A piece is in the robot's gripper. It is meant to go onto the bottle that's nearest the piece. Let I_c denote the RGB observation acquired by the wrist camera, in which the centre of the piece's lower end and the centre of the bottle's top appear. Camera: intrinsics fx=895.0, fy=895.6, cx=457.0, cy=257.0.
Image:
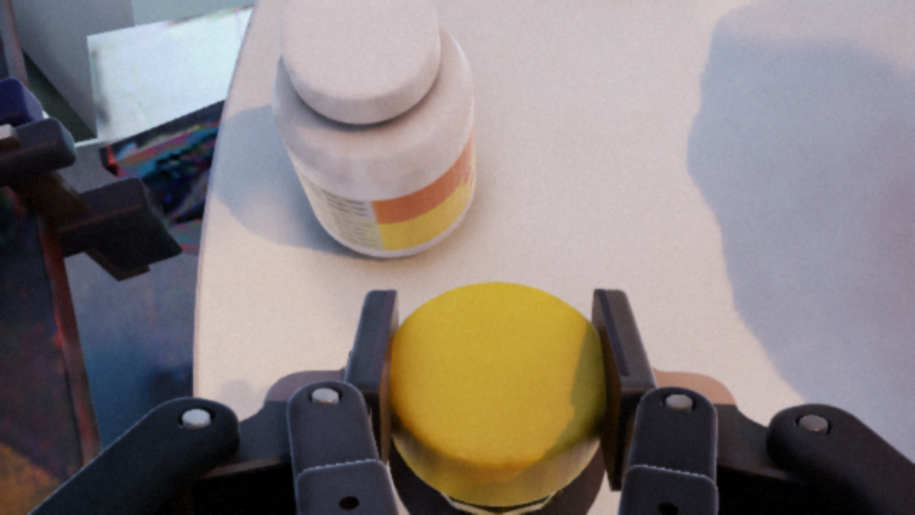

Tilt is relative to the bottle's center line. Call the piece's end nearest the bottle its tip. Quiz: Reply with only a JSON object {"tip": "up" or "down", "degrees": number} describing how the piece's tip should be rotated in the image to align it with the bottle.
{"tip": "up", "degrees": 23}
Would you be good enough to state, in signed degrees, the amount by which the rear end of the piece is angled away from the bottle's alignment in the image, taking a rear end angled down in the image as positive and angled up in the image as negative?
-23°
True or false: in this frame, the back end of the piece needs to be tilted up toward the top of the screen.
False
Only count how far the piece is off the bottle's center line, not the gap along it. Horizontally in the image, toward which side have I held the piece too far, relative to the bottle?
The left.
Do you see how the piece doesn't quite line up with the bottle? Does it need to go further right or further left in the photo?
It needs to go further right.
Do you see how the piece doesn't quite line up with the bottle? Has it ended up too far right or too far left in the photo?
It's ended up too far left.
